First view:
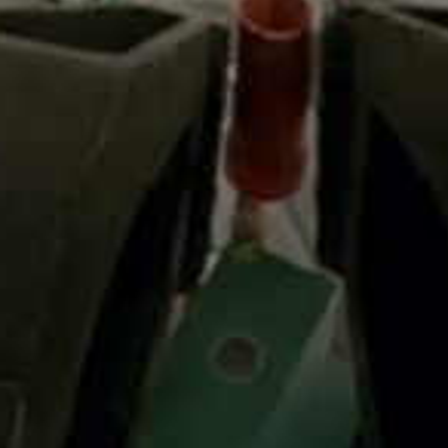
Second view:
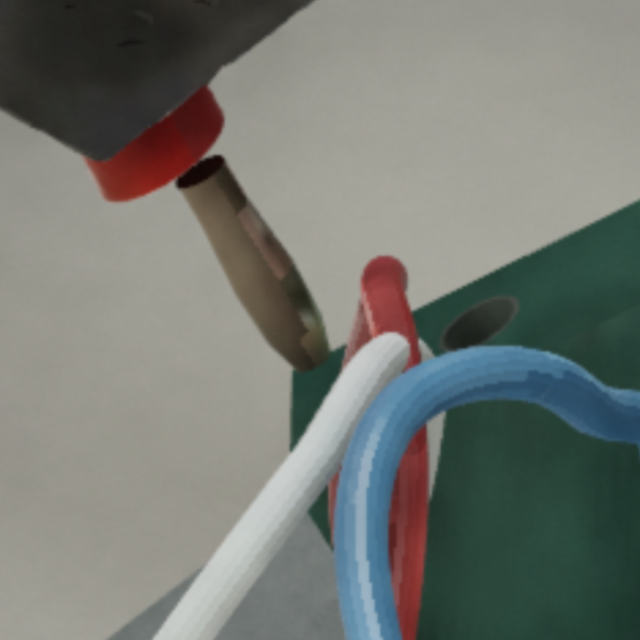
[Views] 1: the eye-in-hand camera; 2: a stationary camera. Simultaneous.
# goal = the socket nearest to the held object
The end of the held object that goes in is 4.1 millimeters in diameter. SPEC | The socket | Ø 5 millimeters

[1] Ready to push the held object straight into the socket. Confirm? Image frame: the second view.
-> Not yet. Swing the held object's tail end 3° left, pivoting on its leading end. Shift the held object 10 mm right and 1 mm away from the camera. Then push it straight in.

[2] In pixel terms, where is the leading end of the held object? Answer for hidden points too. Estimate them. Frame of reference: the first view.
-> [245, 254]

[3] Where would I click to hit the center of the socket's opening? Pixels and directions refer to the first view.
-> [236, 357]

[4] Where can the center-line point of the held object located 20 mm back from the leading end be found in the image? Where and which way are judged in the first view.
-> [254, 160]

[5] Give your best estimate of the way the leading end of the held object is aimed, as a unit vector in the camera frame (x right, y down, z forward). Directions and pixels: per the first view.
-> [-0.07, 0.68, 0.73]

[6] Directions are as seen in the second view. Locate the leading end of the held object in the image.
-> [313, 361]

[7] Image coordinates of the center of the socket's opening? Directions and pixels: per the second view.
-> [478, 324]

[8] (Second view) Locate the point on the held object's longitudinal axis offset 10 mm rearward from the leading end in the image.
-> [238, 230]

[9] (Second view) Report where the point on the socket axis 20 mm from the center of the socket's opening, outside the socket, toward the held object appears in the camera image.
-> [319, 70]

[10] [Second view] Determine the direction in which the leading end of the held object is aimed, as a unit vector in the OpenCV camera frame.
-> [0.43, 0.80, 0.41]

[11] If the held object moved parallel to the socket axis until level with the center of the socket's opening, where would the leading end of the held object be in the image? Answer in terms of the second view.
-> [349, 417]

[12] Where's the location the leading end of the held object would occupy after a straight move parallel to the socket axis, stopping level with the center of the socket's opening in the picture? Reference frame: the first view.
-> [244, 275]
